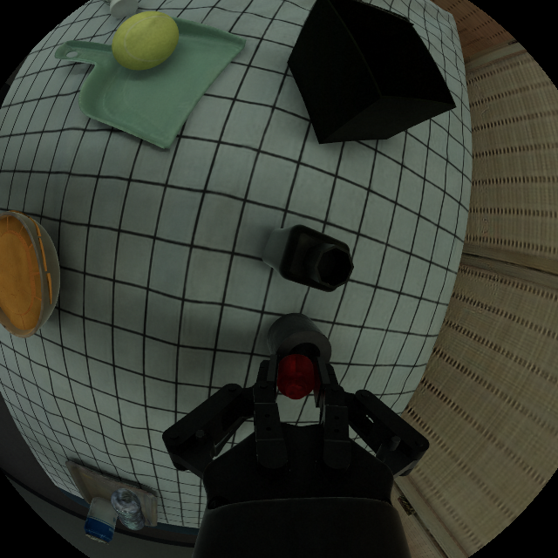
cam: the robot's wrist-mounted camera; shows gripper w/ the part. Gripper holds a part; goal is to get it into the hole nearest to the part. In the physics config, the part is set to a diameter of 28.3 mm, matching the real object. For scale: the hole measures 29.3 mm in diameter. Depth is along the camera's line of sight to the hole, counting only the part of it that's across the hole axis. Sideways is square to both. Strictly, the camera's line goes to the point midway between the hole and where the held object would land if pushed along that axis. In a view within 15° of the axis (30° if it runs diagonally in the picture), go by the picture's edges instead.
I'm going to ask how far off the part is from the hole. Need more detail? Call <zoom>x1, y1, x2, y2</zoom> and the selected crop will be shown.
<zoom>220, 310, 340, 430</zoom>
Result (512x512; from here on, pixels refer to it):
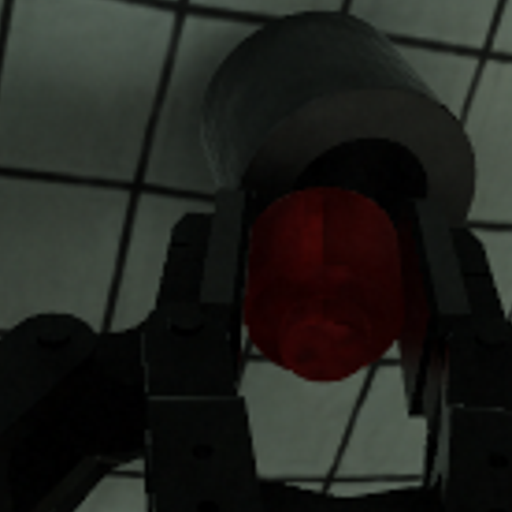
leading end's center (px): [322, 246]
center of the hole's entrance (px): [358, 202]
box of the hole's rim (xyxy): [286, 138, 427, 263]
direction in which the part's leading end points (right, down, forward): [0.04, -0.26, 0.96]
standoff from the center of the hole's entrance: 10 mm
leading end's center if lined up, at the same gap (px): [373, 228]
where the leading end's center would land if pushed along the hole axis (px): [309, 219]
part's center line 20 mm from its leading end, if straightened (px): [352, 308]

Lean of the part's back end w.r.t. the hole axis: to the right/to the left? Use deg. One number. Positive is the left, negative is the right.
14

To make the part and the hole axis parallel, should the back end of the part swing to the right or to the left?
right
